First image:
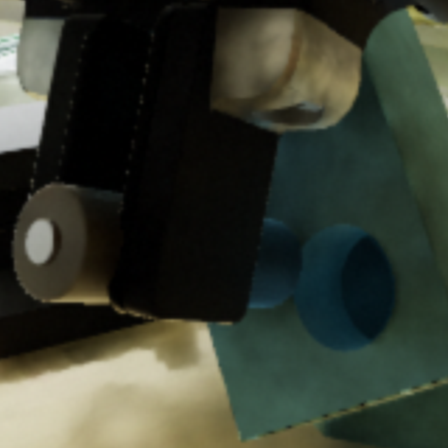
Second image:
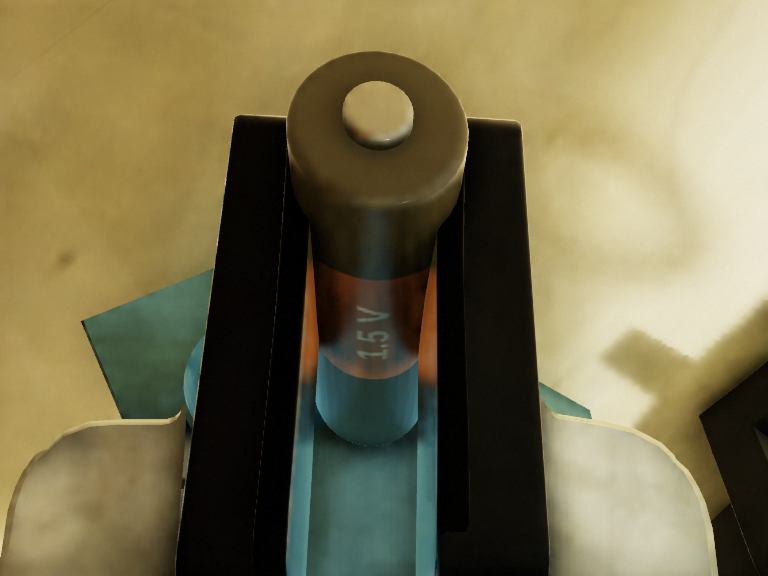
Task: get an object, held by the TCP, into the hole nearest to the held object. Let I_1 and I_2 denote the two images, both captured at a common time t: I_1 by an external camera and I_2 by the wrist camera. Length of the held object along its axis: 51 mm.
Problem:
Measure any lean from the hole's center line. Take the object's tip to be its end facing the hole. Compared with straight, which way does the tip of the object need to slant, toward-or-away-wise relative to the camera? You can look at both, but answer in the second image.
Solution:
Toward the camera
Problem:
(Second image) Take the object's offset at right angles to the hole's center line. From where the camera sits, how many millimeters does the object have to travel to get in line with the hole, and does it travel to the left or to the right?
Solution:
13.1 mm, to the left
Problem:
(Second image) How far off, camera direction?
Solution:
2.7 mm too close to the camera.
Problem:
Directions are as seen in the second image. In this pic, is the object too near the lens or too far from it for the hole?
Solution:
Too near
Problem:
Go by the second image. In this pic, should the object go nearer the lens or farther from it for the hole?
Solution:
Farther
